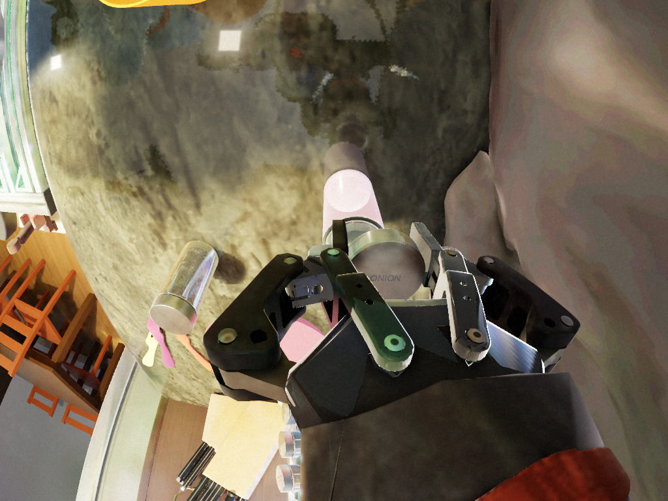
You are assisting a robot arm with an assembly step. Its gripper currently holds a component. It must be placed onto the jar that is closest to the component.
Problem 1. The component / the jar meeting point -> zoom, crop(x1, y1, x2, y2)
crop(300, 140, 460, 300)
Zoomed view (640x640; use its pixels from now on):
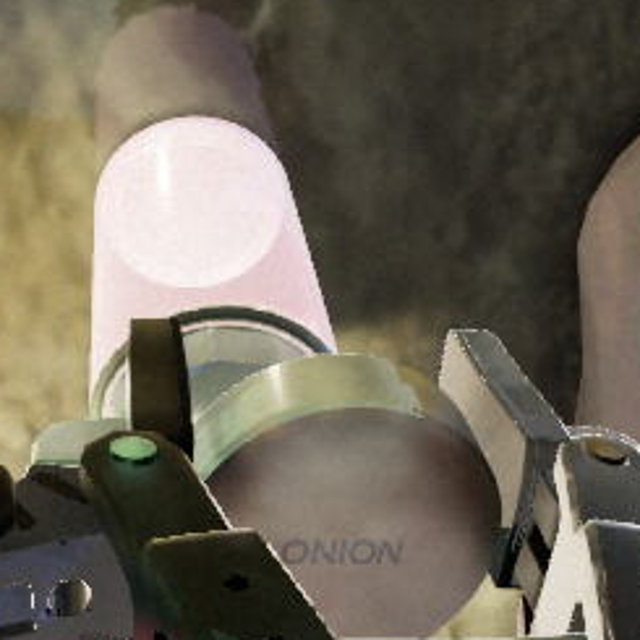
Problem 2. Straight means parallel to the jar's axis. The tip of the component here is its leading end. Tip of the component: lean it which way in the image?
Right
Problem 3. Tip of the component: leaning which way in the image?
Left
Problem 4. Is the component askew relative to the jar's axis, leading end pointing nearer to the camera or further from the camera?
Further
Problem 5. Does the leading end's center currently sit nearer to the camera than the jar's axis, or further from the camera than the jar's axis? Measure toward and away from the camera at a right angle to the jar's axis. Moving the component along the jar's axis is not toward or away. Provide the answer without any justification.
Nearer
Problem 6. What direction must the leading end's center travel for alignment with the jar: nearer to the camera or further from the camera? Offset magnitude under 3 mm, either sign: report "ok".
Further
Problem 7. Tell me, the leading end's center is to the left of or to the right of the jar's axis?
Right
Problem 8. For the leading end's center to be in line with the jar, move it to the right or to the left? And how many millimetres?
Left, 13 mm
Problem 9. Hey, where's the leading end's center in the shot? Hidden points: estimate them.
[324, 493]
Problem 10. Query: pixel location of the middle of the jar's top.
[225, 457]
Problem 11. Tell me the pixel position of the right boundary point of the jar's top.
[342, 437]
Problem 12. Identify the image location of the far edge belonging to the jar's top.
[242, 541]
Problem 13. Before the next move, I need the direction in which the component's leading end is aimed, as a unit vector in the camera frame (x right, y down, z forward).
[-0.03, -0.53, 0.85]
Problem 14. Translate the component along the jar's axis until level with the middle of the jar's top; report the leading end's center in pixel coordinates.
[302, 392]
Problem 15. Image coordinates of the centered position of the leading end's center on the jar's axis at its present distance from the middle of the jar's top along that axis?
[238, 561]
